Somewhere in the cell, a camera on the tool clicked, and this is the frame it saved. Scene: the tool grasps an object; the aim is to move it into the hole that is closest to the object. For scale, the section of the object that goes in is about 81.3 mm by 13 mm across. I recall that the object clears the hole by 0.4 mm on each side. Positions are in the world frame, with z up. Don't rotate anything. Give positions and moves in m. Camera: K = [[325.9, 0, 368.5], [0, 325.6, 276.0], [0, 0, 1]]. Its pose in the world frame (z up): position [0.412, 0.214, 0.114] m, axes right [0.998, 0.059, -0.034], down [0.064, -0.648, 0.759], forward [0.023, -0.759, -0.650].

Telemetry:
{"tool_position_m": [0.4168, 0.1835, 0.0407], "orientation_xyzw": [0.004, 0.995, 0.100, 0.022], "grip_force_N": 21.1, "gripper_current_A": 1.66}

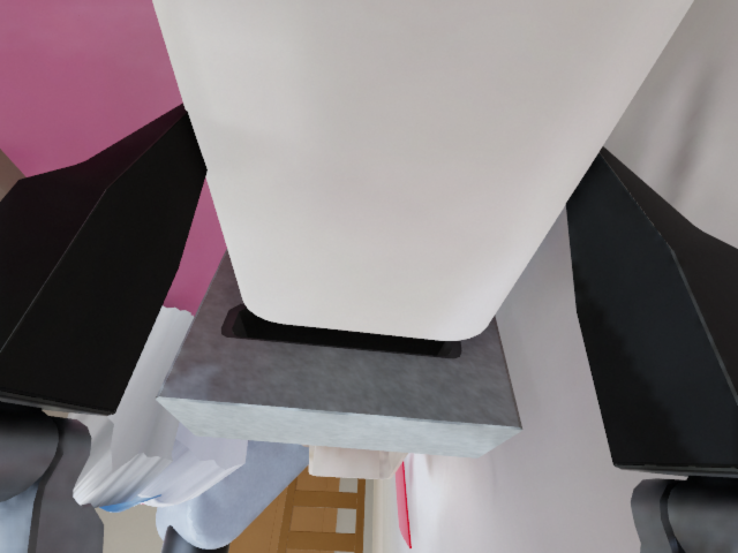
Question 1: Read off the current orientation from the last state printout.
[0.004, 0.995, 0.100, 0.022]
